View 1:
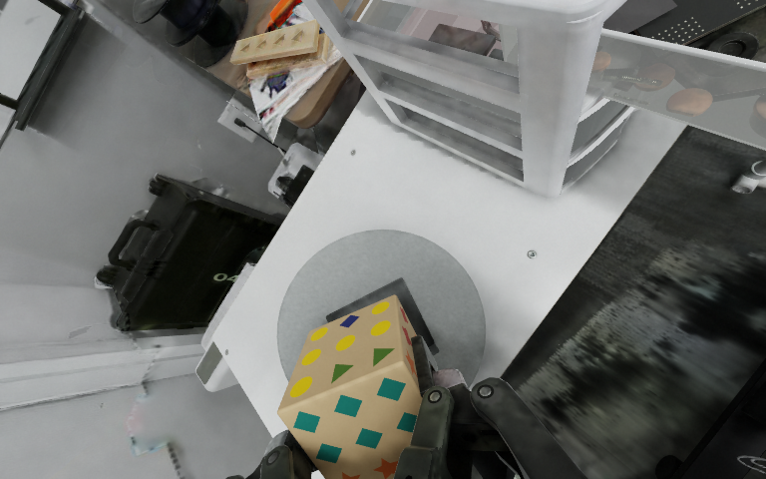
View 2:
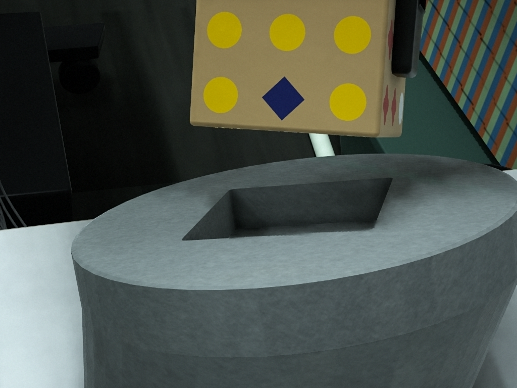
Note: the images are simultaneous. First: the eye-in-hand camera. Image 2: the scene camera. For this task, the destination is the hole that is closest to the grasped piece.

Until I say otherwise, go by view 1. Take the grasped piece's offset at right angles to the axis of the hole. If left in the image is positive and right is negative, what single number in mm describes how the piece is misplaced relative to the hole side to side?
+8 mm
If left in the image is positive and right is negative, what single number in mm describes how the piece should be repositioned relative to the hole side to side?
-8 mm
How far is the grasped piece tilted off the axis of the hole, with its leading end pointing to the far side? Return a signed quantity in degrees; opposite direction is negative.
-15
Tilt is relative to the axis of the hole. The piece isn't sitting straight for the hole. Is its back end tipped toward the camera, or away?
Away
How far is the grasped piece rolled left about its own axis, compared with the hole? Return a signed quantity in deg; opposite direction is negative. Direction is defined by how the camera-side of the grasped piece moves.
-1
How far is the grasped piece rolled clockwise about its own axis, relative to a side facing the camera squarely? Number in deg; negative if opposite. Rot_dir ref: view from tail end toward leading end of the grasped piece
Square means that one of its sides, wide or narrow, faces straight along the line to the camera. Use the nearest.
-28
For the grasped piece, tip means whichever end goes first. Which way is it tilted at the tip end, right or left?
right
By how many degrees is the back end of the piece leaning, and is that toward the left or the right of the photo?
3°, toward the left.
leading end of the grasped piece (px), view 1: [372, 349]
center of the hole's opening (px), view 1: [383, 334]
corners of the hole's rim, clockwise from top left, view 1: [324, 316], [402, 276], [440, 352], [364, 391]
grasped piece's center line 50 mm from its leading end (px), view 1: [369, 422]
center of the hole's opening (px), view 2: [293, 207]
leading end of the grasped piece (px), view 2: [302, 132]
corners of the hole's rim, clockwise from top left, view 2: [229, 189], [393, 177], [373, 229], [179, 241]
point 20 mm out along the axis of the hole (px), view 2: [285, 148]
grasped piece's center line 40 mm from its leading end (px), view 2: [310, 6]
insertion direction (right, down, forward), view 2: [0.13, 0.96, 0.25]
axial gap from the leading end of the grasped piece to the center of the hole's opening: 26 mm
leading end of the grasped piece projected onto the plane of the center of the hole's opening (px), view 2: [311, 208]
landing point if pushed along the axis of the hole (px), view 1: [372, 334]
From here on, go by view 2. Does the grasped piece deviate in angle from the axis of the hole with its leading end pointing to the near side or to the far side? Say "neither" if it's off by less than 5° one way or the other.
near side
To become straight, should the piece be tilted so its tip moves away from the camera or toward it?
It should be tilted so its tip moves away from the camera.
